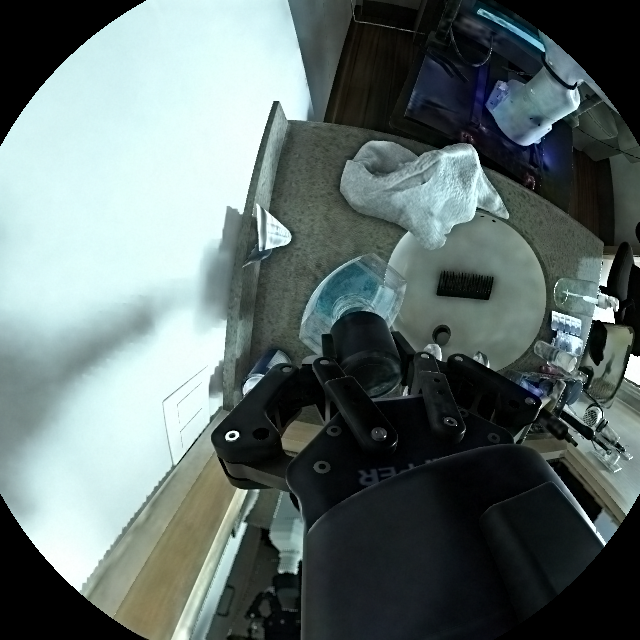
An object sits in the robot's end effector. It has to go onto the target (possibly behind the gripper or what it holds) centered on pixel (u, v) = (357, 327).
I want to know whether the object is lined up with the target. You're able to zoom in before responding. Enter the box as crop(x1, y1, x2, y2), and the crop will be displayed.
crop(300, 280, 440, 420)
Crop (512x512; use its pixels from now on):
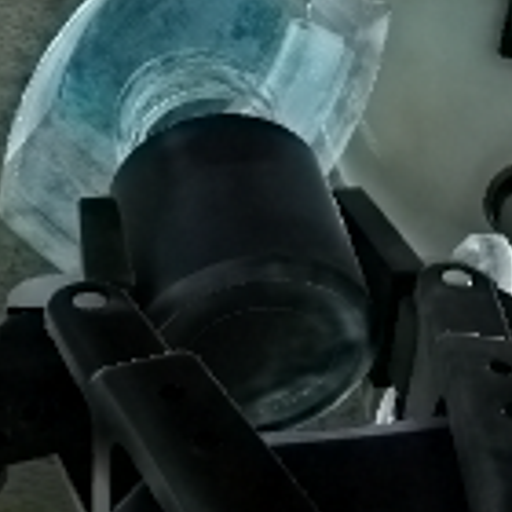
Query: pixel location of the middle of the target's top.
[211, 174]
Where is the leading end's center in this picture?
[217, 204]
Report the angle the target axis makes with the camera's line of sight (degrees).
15
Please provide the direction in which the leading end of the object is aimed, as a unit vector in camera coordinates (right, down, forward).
[-0.03, -0.54, 0.84]
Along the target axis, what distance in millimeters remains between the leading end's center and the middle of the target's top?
Can't tell exactly when looking along the axis: about 0 to 18 mm. A look from the side would help.
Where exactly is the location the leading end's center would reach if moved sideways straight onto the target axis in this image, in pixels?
[215, 188]
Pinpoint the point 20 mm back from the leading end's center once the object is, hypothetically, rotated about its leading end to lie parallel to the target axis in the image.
[226, 236]
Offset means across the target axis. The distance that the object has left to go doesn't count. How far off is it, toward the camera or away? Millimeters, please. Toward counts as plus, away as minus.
-3.1 mm
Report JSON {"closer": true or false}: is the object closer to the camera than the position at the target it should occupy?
{"closer": false}
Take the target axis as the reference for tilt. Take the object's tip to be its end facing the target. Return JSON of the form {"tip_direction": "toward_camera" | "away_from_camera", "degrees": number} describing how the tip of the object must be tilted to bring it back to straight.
{"tip_direction": "away_from_camera", "degrees": 21}
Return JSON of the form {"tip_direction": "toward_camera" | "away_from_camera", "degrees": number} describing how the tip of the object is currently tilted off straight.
{"tip_direction": "toward_camera", "degrees": 21}
